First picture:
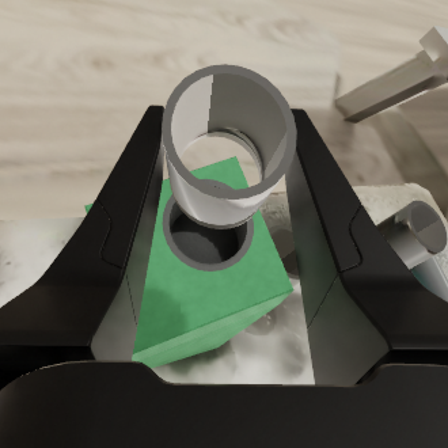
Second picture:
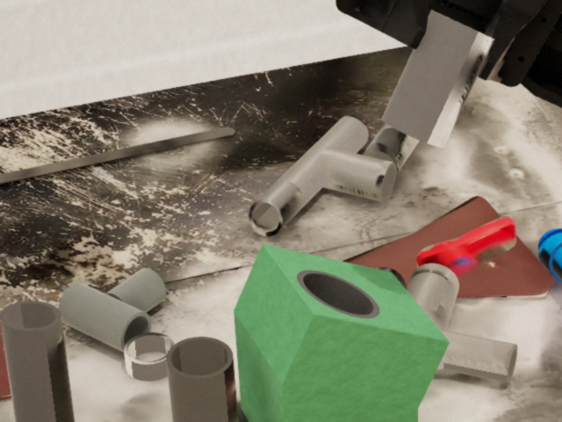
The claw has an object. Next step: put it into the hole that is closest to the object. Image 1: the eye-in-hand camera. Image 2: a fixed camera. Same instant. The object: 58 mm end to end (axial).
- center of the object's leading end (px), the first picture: (217, 178)
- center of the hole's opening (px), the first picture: (207, 223)
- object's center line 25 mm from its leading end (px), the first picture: (221, 161)
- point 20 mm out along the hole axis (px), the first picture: (211, 210)
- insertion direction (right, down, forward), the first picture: [-0.09, 0.45, 0.89]
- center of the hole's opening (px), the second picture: (338, 293)
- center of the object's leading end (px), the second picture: (412, 134)
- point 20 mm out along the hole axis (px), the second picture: (354, 258)
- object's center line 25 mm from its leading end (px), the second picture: (434, 87)
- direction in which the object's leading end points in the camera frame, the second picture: [-0.41, 0.90, 0.15]
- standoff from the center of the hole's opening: 8.6 cm
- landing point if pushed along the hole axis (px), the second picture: (343, 287)
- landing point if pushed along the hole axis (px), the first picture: (201, 245)
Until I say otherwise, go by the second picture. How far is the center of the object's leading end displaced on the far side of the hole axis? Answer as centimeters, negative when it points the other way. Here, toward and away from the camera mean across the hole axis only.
+1.1
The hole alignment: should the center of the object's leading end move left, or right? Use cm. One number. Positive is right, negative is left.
-0.1
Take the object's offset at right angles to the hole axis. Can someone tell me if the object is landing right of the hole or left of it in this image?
It's landing right of it.
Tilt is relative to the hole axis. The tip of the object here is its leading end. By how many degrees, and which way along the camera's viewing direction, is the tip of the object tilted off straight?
10° toward the camera
